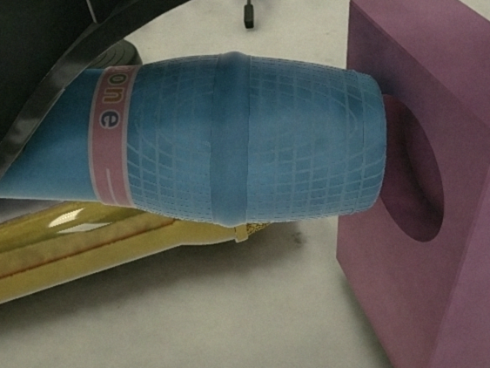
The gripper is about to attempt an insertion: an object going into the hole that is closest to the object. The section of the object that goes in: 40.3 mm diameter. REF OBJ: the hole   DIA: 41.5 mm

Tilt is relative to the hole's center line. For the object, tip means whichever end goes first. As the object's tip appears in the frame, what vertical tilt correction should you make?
Tip tilted up

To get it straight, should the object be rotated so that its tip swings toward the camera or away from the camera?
Away from the camera

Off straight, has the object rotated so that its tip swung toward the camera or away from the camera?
Toward the camera

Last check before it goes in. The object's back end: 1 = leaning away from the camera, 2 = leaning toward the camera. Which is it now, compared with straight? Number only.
1

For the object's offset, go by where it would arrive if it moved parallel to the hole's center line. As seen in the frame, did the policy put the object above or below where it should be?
Above

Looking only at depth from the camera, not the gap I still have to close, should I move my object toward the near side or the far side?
Toward the far side.

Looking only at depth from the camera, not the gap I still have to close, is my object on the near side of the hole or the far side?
It's on the near side.
